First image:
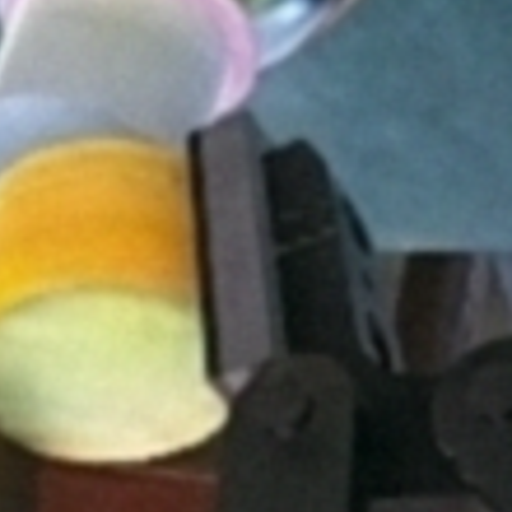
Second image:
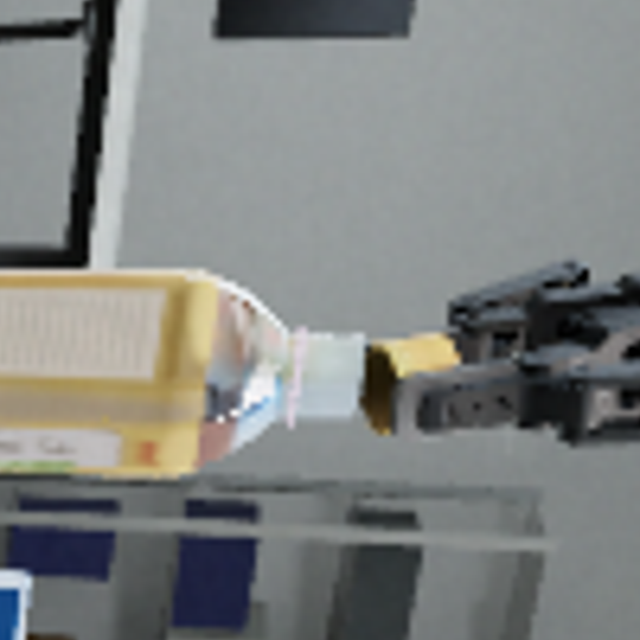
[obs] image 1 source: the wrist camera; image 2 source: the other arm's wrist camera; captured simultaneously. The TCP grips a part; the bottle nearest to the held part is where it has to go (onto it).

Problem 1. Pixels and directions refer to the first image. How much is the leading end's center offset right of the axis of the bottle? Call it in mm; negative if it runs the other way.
6

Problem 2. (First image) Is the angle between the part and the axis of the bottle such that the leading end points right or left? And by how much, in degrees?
13° left

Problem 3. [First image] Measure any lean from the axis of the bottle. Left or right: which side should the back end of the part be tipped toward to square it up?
Left

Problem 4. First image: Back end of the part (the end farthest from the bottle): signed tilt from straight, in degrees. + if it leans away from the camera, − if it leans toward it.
-18°

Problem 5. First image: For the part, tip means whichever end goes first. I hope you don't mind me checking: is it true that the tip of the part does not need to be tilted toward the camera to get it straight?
No
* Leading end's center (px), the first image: [108, 240]
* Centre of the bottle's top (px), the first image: [76, 166]
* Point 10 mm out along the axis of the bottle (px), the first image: [51, 237]
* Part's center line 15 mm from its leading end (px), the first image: [108, 340]
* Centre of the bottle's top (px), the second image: [359, 378]
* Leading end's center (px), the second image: [379, 389]
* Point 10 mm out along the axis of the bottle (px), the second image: [390, 379]
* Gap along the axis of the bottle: 7 mm
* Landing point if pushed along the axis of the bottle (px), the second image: [356, 388]
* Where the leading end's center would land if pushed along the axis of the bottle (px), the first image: [125, 189]

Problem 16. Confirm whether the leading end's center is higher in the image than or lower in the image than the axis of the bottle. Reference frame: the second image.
Lower

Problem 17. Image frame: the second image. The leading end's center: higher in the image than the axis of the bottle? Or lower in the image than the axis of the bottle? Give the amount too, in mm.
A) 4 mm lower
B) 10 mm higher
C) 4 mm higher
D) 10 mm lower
A
